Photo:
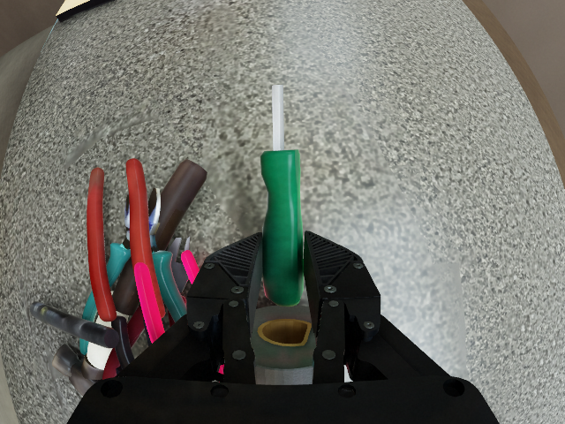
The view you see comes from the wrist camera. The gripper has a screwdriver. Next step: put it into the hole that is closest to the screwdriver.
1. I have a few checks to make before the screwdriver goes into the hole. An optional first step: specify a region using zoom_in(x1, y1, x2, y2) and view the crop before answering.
zoom_in(180, 160, 390, 370)
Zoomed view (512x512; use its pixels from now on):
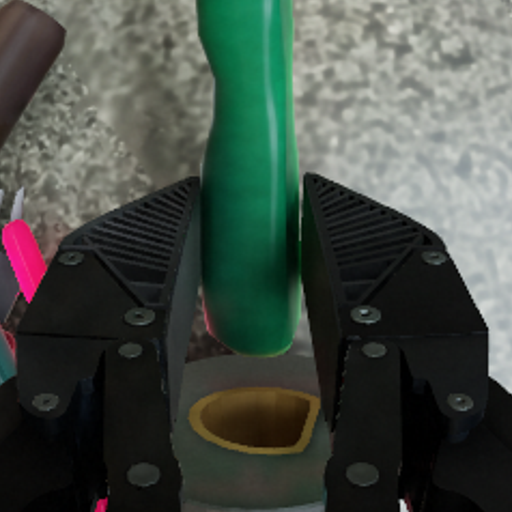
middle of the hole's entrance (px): (259, 417)
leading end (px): (258, 347)
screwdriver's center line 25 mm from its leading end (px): (255, 262)
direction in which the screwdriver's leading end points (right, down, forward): [0.03, 0.97, 0.24]
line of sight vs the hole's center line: 57 degrees
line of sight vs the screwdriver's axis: 58 degrees

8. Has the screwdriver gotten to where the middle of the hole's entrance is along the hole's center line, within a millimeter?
no
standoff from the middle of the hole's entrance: 11.7 mm
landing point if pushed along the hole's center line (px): (258, 384)
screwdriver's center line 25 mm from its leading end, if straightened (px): (257, 258)

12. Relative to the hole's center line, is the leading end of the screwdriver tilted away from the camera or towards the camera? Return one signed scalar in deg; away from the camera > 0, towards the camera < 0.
5

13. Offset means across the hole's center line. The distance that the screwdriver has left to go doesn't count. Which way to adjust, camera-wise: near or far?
Near.

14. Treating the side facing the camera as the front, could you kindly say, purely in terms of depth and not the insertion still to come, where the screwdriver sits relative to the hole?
Behind it

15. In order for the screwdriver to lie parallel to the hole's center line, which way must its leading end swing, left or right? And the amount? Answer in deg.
1 degree left

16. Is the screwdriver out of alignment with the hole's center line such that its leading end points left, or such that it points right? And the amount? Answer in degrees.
1 degree right

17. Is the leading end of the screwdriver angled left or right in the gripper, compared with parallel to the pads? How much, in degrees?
2 degrees right

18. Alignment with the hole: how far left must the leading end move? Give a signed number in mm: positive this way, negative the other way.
-0.2

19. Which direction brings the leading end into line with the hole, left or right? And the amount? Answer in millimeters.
0.2 mm right
